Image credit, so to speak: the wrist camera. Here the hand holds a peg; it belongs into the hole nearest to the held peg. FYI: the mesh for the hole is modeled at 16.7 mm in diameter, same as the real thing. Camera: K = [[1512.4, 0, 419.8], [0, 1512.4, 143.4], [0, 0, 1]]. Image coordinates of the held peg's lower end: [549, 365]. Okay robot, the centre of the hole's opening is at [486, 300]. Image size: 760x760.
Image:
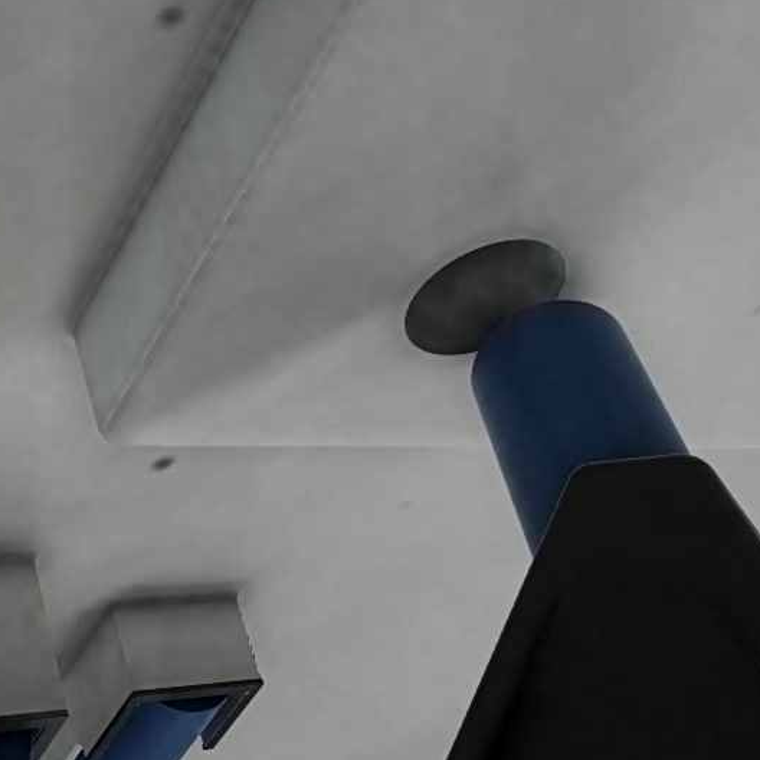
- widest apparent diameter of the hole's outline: 171 px
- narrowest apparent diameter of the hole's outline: 94 px
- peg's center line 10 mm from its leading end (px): [578, 431]
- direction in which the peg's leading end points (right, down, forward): [-0.19, -0.48, 0.86]
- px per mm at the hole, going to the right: 10.2
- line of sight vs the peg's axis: 41°
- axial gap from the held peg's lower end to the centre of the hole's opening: 7.0 mm
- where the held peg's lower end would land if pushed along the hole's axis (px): [521, 310]

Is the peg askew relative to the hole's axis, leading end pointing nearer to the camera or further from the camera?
further

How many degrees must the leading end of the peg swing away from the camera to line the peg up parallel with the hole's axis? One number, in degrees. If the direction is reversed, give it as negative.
-20

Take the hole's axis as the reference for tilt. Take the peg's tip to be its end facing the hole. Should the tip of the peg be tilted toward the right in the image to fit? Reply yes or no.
no

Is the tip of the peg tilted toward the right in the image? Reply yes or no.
yes

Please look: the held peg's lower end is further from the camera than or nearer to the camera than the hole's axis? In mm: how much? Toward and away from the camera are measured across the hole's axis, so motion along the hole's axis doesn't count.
further, 4.5 mm
